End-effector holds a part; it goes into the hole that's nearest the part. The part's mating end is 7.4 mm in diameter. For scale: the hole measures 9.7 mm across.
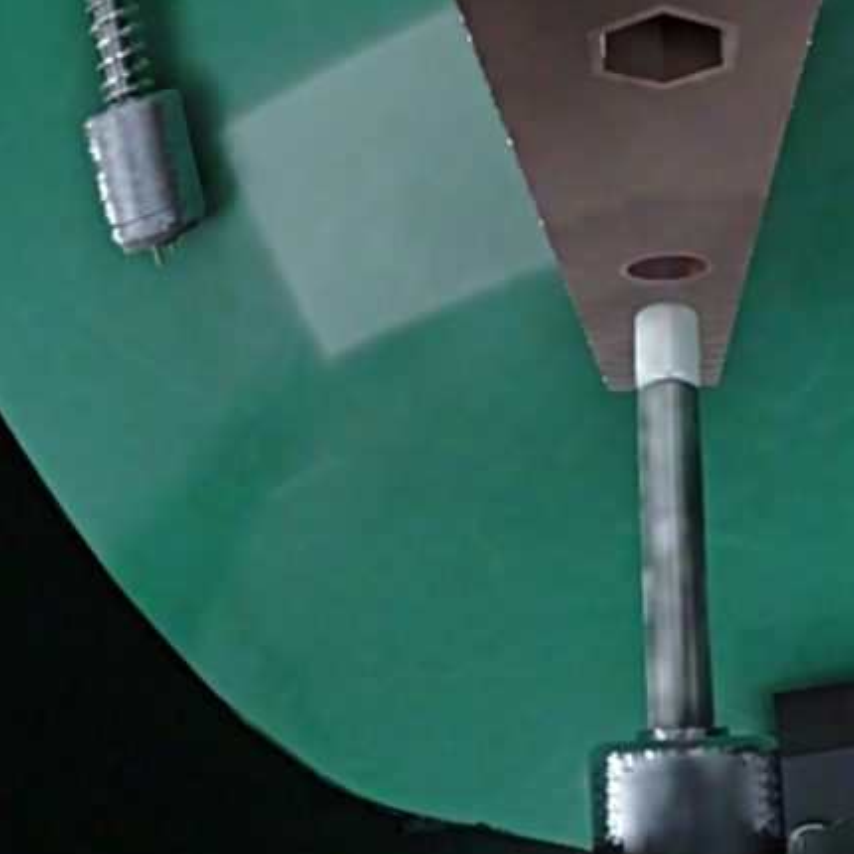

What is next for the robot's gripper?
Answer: Swing the part's tail end 11.7° away from the viewer, pivoting on its leading end. Then push it straight in.

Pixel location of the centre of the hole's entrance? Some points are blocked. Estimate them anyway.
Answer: (666, 268)

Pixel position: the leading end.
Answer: (666, 314)

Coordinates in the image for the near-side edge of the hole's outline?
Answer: (666, 255)

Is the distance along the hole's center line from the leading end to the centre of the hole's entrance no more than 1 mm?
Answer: No

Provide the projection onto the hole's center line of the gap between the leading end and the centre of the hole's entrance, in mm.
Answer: 5.8

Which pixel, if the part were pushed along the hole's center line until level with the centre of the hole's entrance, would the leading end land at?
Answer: (664, 269)

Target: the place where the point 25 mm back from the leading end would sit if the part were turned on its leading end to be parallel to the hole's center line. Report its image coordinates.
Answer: (678, 519)
